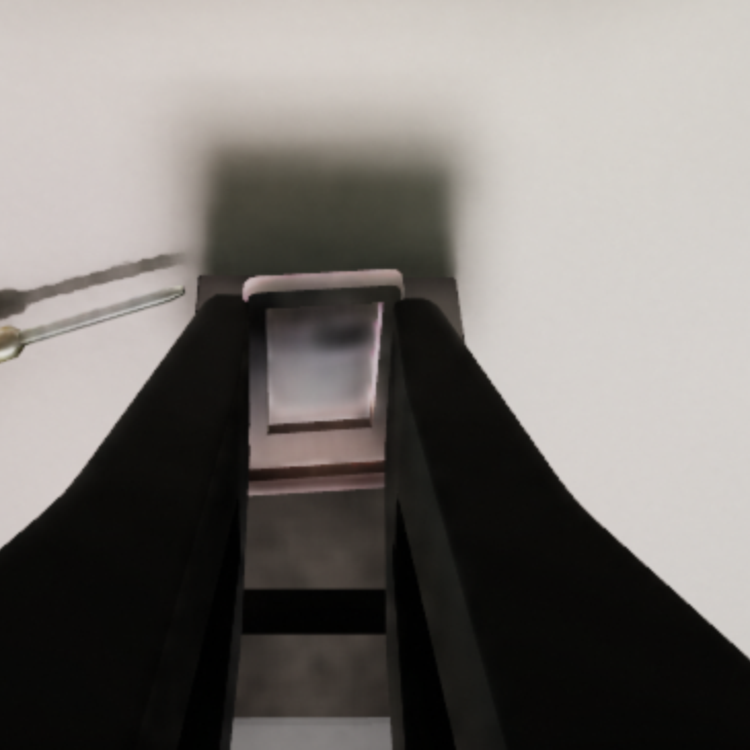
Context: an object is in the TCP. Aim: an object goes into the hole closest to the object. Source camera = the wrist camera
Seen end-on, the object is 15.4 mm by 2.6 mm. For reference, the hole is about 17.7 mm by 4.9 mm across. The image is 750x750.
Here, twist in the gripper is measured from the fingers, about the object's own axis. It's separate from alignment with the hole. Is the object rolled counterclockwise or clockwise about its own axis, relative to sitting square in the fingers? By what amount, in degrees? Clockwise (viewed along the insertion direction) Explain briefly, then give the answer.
Across its leading end, its midline runs from [220, 487] to [413, 474]
Square in the fingers, that would run from [220, 483] to [413, 479]
So it's rolled about 4° counterclockwise
=> Counterclockwise, 4°
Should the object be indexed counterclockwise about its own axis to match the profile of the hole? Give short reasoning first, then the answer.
Across its leading end, its midline runs from [220, 487] to [413, 474]
Matched to the hole, that would run from [220, 485] to [413, 477]
So it's rolled about 2° counterclockwise
=> No
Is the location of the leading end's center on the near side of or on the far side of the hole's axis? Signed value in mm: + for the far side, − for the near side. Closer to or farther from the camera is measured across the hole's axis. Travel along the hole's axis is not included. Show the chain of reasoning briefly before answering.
Leading end at [317, 481], hole at [334, 611]
Gap along the axis ≈ 19.0 mm
Pushed straight in, it lands at [311, 638]
Its miss has a component of 28.3 px to the near side
Scale that way ≈ 9.41 px/mm
Offset = 28.3 / 9.41 = 3.0 mm
=> -3.0
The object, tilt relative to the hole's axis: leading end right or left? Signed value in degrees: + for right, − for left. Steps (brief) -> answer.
Leading end at [317, 481]
20 mm back along its center line: [308, 290]
If it were straight, that would be at [324, 285]
The difference has a component of 15.7 px left
At about 13.72 px/mm, that's 15.7 / 13.72 = 1.1 mm
Its rear end leans asin(1.1 / 20) = 3° that way, so its leading end points right
=> 3
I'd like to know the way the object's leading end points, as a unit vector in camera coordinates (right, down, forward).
[0.02, 0.83, 0.55]
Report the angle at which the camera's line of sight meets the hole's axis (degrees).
40°
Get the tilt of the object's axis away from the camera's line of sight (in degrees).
42°
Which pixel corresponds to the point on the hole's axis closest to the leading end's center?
[342, 455]
